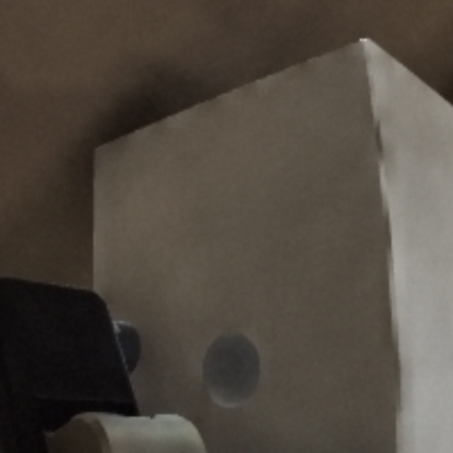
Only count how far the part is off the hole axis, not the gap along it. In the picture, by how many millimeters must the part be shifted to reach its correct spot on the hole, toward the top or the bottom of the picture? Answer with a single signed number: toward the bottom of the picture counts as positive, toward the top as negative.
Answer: +2.0 mm

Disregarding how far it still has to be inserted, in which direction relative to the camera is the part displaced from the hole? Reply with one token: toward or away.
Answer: away

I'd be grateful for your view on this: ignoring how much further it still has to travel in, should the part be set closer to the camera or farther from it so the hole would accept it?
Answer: closer
